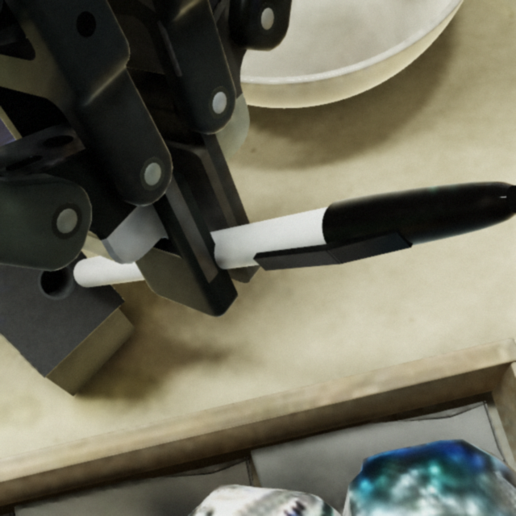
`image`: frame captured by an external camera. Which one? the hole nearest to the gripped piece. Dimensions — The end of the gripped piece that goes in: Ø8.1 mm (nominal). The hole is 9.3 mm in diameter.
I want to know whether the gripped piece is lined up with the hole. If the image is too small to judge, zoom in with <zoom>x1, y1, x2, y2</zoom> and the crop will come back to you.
<zoom>30, 200, 150, 320</zoom>
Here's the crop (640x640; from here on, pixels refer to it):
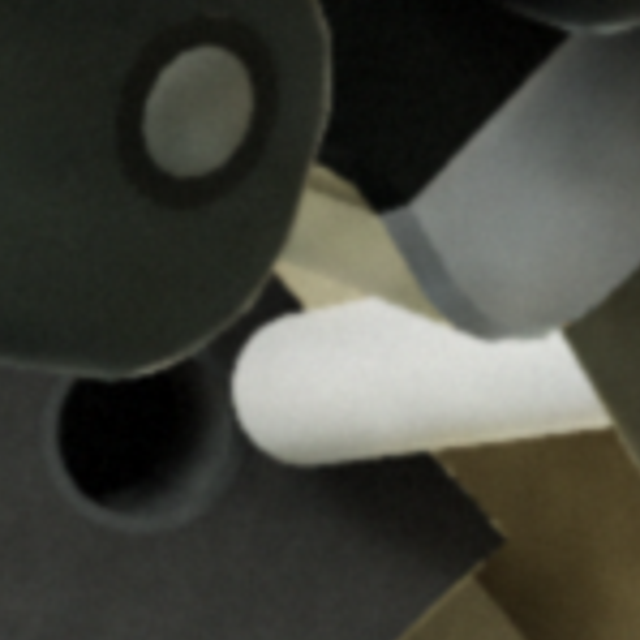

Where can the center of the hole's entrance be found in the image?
(145, 430)

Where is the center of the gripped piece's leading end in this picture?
(296, 391)

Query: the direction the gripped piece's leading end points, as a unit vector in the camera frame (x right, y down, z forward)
[-0.56, 0.08, 0.82]

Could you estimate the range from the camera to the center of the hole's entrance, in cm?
22.5 cm

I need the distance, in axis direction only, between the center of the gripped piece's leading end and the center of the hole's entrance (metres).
0.003 m

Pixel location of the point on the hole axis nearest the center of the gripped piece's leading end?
(161, 436)

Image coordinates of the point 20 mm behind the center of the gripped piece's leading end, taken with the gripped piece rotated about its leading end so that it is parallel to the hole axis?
(411, 422)

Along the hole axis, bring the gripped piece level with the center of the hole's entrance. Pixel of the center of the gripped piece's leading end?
(278, 386)

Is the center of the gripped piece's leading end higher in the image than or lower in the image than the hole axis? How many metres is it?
higher, 0.004 m

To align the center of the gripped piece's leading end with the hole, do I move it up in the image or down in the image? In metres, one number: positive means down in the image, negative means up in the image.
0.004

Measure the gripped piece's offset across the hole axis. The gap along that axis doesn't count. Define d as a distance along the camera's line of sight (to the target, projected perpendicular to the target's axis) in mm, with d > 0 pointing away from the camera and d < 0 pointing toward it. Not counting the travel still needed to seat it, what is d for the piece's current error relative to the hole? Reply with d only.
6

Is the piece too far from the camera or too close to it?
Too far from the camera, by 6 mm.

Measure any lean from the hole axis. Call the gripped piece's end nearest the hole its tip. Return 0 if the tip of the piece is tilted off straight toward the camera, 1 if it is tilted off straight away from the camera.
0

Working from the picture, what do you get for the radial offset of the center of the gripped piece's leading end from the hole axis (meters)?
0.008 m
